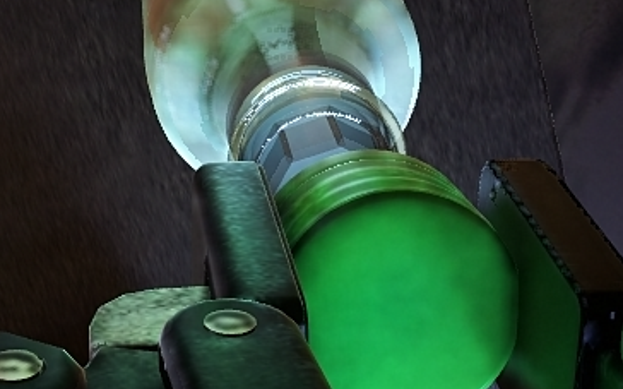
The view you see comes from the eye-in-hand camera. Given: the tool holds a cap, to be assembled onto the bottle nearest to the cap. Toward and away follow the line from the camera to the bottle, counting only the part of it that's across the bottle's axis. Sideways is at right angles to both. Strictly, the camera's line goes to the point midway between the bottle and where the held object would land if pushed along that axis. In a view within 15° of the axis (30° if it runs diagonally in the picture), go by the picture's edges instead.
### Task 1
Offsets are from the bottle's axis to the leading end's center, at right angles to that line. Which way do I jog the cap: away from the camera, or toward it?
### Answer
away

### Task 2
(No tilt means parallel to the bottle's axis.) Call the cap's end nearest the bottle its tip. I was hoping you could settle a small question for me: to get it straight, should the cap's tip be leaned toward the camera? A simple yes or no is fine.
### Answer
Yes

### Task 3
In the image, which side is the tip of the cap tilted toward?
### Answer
Left

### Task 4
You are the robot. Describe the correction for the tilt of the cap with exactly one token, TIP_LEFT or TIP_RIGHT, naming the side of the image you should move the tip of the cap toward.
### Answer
TIP_RIGHT

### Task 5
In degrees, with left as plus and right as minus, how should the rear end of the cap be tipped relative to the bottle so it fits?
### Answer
+4°
